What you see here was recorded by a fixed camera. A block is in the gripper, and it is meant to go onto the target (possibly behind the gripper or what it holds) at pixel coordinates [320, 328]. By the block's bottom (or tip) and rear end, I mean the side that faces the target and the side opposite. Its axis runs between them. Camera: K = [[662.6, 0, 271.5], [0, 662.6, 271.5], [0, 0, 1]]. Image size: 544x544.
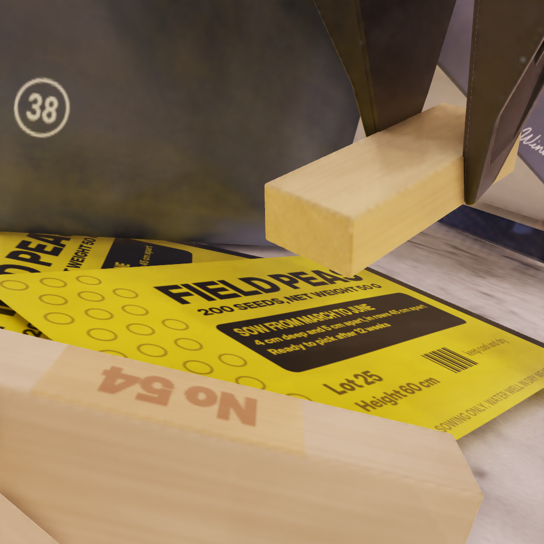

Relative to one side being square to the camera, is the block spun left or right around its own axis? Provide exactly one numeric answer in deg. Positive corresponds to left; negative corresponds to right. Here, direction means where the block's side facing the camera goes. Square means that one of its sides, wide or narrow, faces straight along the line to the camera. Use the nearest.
32

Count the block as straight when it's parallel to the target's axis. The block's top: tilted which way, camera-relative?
Toward the camera.

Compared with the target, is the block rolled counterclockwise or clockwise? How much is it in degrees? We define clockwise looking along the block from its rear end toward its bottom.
clockwise, 1°

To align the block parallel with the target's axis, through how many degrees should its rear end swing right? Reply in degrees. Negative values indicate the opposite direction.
11
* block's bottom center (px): [400, 202]
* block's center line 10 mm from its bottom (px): [404, 166]
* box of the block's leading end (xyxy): [264, 148, 514, 279]
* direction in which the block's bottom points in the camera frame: [0.01, 0.84, 0.54]
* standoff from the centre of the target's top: 39.1 mm
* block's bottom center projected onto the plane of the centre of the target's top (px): [358, 339]
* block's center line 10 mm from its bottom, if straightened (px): [412, 165]
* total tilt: 22°
